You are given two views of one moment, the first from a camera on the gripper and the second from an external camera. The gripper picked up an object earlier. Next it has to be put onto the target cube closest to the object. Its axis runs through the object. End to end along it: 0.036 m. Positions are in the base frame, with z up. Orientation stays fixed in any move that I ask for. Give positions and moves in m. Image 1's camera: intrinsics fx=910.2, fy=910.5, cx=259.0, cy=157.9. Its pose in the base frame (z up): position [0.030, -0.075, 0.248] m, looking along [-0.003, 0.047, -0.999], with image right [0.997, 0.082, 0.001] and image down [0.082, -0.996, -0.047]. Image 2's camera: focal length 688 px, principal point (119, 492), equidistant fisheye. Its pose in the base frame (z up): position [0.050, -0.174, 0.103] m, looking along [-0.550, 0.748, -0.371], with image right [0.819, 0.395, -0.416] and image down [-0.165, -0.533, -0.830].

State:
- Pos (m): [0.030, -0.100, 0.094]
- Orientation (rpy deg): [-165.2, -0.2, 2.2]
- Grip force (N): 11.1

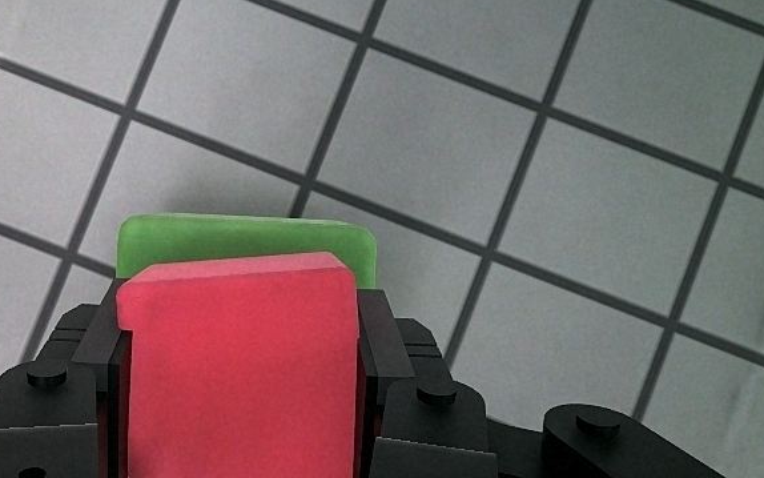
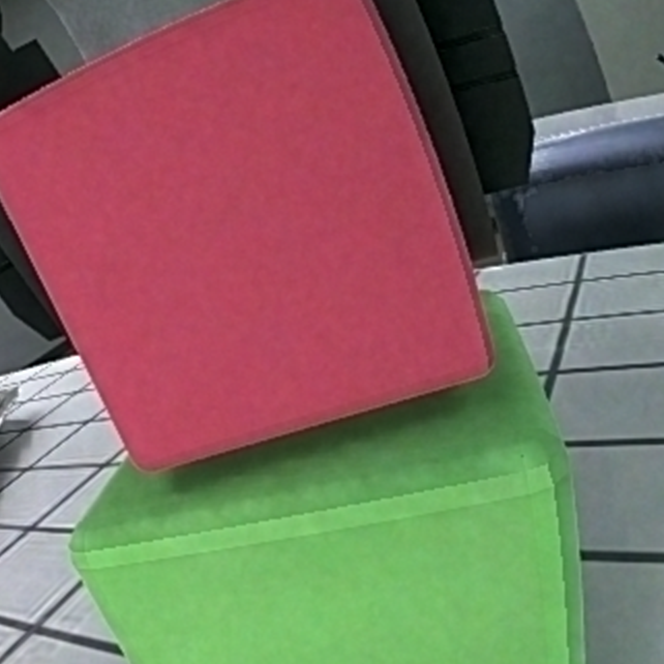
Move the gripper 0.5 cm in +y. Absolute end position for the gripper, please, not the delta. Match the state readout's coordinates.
[0.030, -0.095, 0.094]

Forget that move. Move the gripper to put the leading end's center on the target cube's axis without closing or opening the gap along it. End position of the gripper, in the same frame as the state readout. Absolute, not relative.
[0.029, -0.100, 0.094]
